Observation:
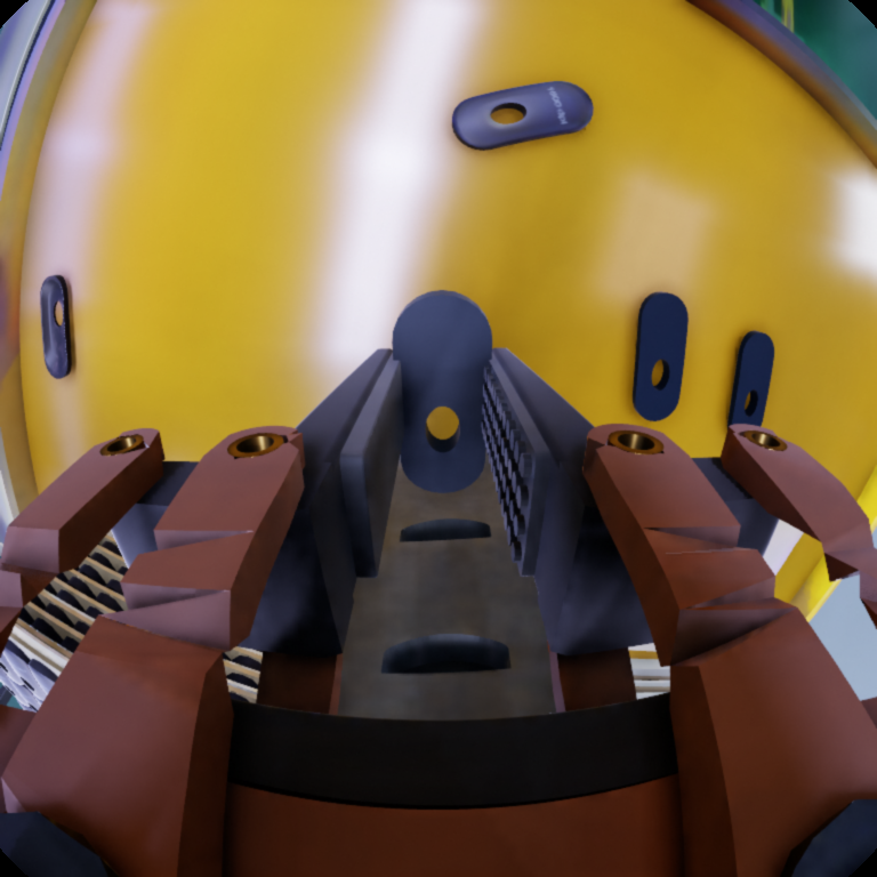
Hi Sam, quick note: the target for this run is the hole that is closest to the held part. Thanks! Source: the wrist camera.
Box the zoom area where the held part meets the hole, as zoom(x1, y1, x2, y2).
zoom(260, 210, 680, 630)
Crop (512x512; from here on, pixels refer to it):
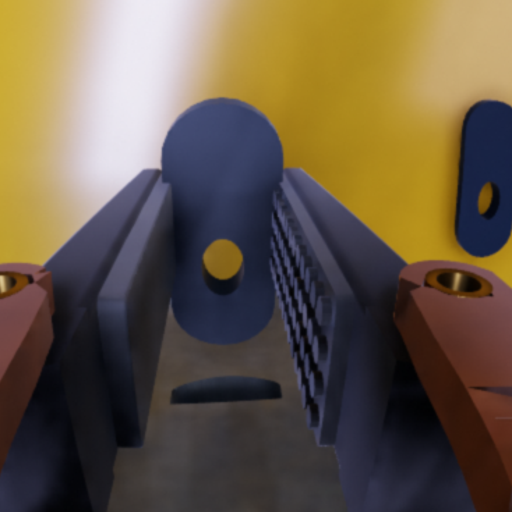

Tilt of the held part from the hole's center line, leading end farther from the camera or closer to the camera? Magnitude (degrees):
farther, 10.0 deg

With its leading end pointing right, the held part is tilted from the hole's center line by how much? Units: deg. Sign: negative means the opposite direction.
-3.3

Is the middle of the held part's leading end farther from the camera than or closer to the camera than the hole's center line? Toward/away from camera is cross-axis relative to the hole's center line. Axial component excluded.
farther

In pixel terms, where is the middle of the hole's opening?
(225, 388)

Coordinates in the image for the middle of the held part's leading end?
(223, 337)

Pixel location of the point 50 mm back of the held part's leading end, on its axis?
(222, 134)

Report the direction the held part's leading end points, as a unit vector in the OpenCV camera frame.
[0.01, 0.83, 0.55]

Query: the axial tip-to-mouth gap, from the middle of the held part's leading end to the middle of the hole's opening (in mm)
14.2 mm

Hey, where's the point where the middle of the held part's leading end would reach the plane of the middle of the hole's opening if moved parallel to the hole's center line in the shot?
(226, 384)
